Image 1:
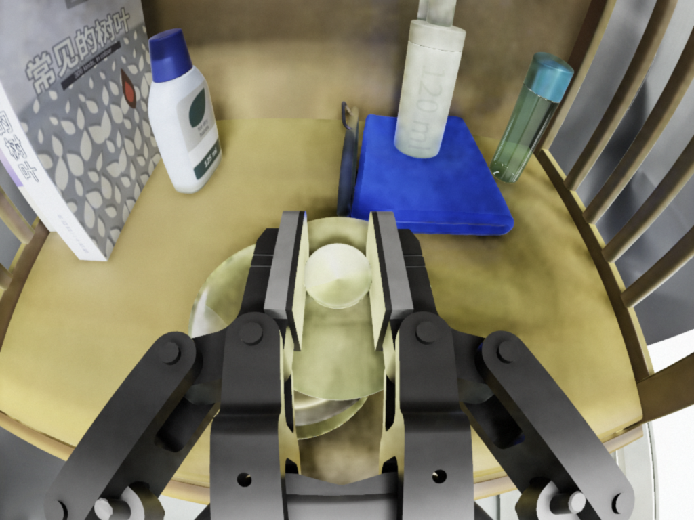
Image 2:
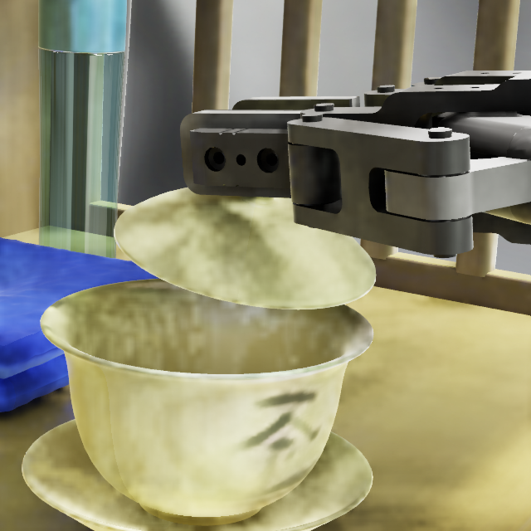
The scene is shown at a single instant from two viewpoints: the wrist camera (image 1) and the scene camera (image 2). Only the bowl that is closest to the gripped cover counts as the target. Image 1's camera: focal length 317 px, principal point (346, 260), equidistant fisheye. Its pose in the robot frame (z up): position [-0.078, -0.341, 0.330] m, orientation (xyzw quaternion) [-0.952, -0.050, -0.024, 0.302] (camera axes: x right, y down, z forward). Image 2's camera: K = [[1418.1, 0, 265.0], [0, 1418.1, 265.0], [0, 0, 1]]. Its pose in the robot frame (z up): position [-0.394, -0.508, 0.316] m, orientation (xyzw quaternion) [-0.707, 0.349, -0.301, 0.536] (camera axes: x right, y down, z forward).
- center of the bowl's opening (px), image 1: (285, 320)
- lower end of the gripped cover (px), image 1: (338, 301)
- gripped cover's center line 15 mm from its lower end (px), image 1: (337, 289)
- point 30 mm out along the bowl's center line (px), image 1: (277, 284)
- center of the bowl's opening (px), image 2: (206, 323)
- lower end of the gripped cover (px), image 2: (245, 251)
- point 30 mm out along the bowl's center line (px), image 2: (211, 214)
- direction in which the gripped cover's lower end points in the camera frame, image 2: [-0.19, 0.91, 0.38]
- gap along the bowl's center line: 16 mm
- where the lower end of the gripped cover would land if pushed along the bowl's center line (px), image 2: (242, 305)
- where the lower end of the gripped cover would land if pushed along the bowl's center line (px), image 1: (336, 318)
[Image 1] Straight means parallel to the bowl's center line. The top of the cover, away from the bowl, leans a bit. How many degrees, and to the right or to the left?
4° to the left
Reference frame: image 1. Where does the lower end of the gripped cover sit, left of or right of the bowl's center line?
right
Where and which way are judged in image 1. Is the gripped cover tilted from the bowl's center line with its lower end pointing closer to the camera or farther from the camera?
farther
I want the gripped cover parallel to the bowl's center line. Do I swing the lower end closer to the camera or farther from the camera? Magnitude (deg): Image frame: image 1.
11 degrees closer
